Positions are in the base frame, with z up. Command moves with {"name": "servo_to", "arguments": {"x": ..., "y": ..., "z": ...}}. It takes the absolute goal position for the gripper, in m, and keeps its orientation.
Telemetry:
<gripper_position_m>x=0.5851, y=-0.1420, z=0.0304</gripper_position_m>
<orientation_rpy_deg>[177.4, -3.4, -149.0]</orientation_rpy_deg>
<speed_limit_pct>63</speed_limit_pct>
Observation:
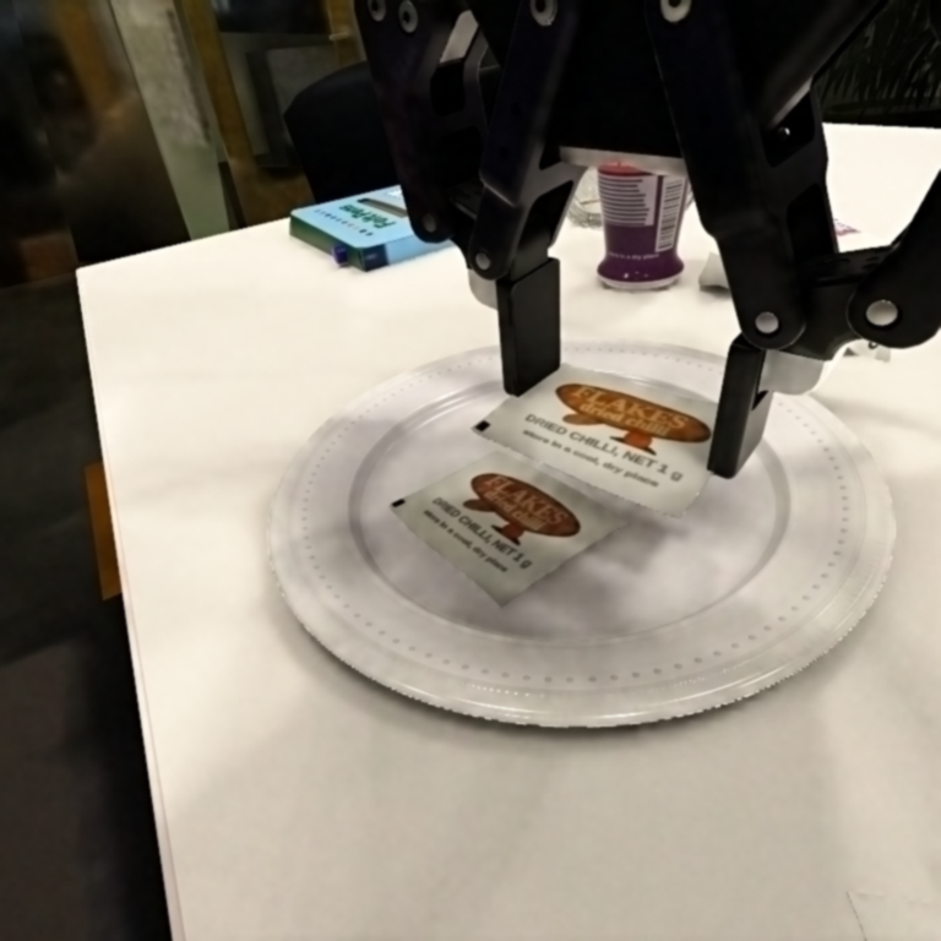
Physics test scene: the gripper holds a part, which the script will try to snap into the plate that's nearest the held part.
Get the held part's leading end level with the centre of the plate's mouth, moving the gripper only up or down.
{"name": "servo_to", "arguments": {"x": 0.5851, "y": -0.1420, "z": 0.0083}}

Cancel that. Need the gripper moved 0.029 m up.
{"name": "servo_to", "arguments": {"x": 0.5851, "y": -0.1420, "z": 0.0594}}
